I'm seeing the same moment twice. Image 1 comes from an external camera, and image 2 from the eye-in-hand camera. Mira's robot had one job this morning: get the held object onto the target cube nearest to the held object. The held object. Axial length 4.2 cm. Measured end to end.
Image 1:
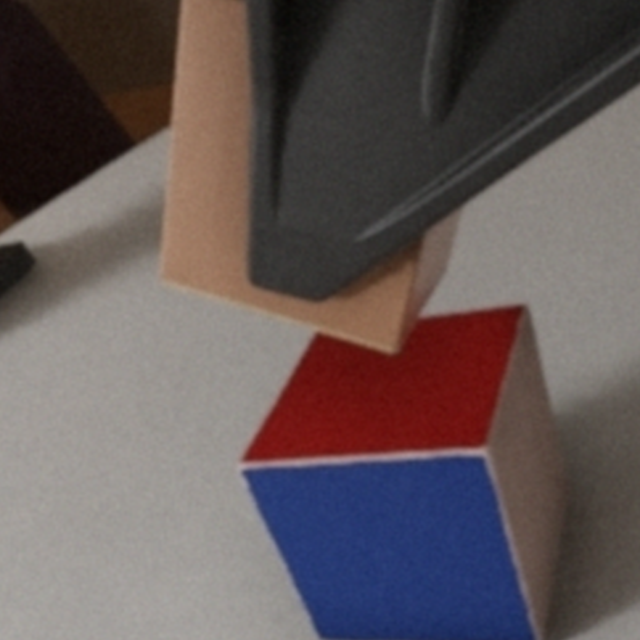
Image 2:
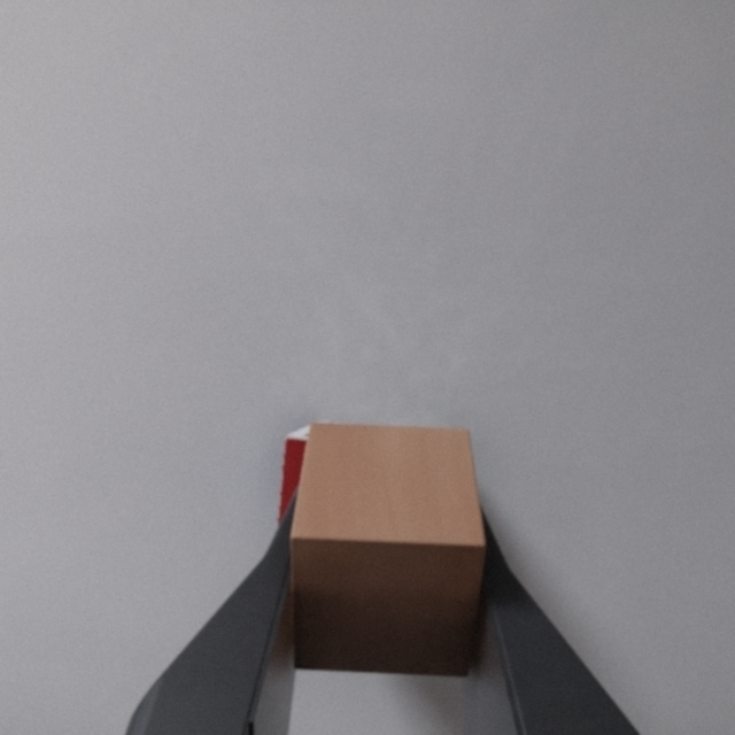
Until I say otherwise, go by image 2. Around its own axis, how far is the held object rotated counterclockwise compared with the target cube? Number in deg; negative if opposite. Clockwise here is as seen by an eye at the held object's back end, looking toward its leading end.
+1
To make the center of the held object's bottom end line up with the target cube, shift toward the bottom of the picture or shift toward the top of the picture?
down
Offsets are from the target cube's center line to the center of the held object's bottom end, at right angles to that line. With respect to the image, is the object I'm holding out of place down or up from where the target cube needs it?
up
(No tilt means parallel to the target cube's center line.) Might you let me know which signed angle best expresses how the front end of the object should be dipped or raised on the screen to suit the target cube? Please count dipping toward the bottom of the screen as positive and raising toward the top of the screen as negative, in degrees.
+27°
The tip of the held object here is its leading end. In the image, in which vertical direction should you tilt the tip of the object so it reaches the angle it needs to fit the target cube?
Down
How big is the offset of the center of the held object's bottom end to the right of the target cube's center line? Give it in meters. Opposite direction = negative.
+0.013
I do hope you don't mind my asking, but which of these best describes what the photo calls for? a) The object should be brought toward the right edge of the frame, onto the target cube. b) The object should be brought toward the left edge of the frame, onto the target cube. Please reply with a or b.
b
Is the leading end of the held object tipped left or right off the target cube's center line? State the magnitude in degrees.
8 degrees left
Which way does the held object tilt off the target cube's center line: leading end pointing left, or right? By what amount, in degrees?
8 degrees left
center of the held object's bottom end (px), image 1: [315, 281]
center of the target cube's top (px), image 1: [387, 380]
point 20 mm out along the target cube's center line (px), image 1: [351, 269]
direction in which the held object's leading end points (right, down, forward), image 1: [-0.18, 0.83, 0.54]
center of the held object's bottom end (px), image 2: [386, 487]
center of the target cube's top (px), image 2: [347, 516]
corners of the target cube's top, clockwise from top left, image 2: [283, 435], [427, 452], [412, 600], [271, 577]
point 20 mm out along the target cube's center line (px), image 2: [330, 534]
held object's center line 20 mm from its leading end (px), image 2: [385, 540]
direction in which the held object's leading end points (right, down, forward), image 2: [0.03, -0.49, 0.87]
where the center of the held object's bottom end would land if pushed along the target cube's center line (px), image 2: [394, 477]
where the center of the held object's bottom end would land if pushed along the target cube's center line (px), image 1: [339, 348]
